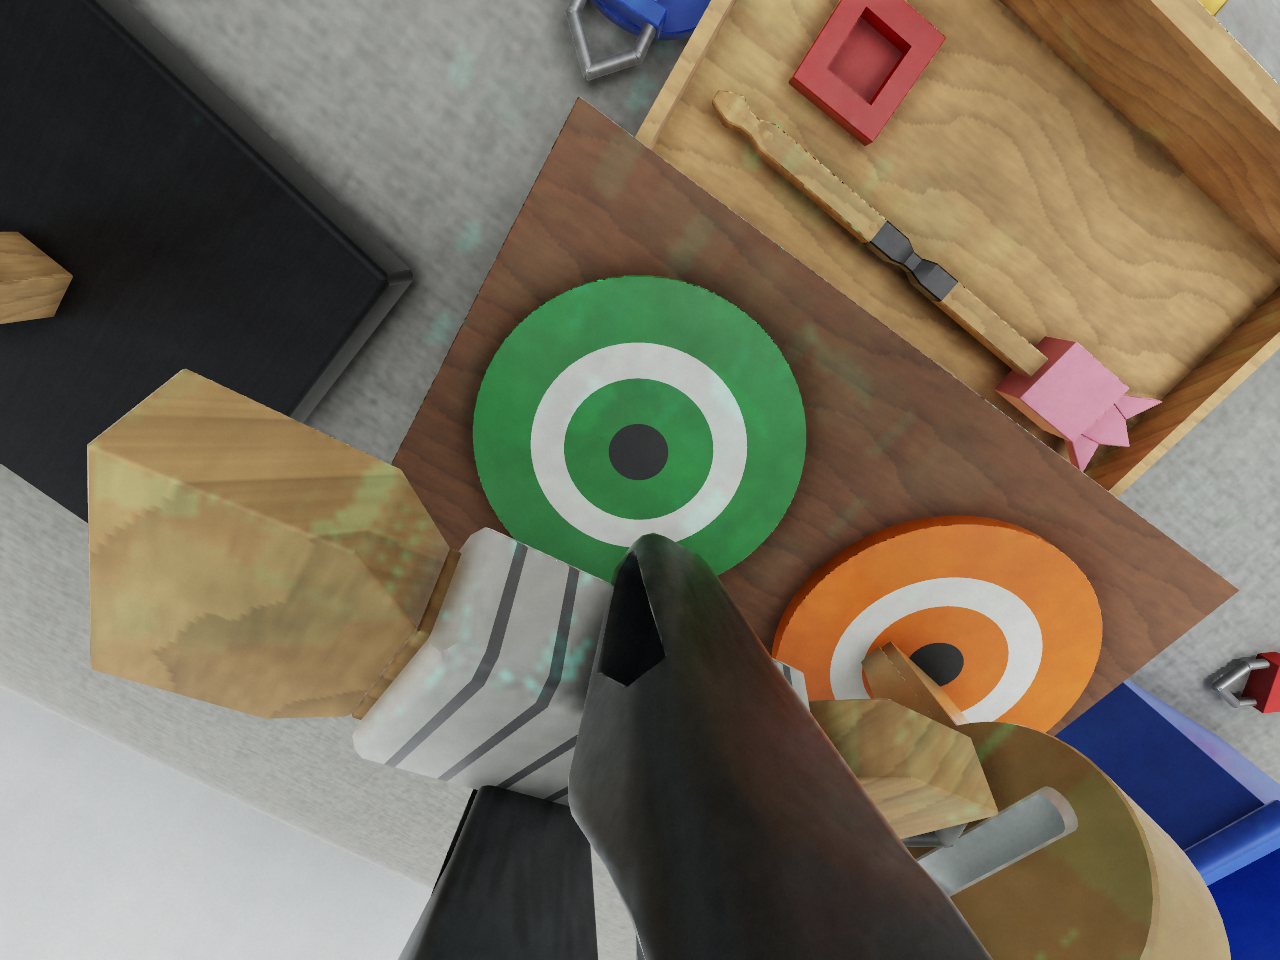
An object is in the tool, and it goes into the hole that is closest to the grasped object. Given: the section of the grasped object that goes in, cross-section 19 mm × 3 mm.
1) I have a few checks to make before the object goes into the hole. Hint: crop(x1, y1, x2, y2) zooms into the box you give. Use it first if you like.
crop(830, 650, 1140, 960)
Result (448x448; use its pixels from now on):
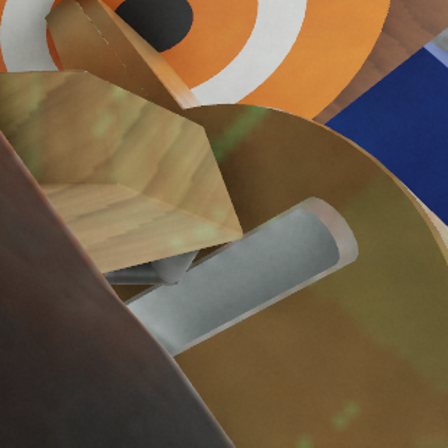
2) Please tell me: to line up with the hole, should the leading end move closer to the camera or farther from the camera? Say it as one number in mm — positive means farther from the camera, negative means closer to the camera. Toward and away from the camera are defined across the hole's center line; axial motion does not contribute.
-2.6
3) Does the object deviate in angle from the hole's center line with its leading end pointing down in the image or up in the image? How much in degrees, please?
Up, 12°
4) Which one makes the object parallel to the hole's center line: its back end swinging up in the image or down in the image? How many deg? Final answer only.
Up, 12°
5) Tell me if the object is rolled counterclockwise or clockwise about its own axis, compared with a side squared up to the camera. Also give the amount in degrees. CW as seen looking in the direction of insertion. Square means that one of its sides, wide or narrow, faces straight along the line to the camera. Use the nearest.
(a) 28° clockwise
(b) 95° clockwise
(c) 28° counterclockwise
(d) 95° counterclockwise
c
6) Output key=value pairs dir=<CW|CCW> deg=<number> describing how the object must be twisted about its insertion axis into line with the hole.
dir=CCW deg=17
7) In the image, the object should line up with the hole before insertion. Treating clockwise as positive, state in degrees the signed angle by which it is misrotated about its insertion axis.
+17°
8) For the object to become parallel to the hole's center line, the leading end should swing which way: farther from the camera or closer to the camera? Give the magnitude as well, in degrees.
Closer, 5°
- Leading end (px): (174, 268)
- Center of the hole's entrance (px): (222, 287)
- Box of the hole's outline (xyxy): [120, 210, 338, 362]
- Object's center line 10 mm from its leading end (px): (103, 242)
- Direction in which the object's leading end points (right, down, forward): [0.82, 0.45, 0.35]
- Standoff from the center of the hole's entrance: 2.3 mm
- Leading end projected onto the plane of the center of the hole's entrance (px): (189, 280)
